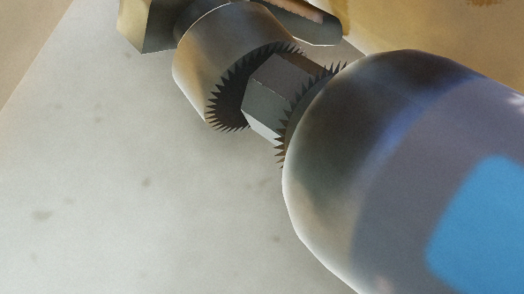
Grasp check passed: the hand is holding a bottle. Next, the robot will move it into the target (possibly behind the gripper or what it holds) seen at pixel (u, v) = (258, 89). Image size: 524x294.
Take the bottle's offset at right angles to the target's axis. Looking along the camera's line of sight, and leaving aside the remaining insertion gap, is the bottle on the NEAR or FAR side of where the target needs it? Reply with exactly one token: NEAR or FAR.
NEAR
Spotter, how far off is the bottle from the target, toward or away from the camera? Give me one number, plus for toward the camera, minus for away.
+3.0 mm
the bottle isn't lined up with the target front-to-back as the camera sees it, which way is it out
forward, toward the camera
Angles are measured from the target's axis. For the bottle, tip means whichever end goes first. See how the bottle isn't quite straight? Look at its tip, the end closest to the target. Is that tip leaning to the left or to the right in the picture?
Left
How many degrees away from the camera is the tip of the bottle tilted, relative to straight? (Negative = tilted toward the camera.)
10°
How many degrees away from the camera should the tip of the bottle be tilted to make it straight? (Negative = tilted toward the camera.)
-10°
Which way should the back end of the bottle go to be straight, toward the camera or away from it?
Away from the camera, by 10°.
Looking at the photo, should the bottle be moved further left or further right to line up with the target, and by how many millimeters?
Further left, 2.8 mm
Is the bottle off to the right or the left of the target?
It's off to the right.
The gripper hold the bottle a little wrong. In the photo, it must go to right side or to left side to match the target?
Left side
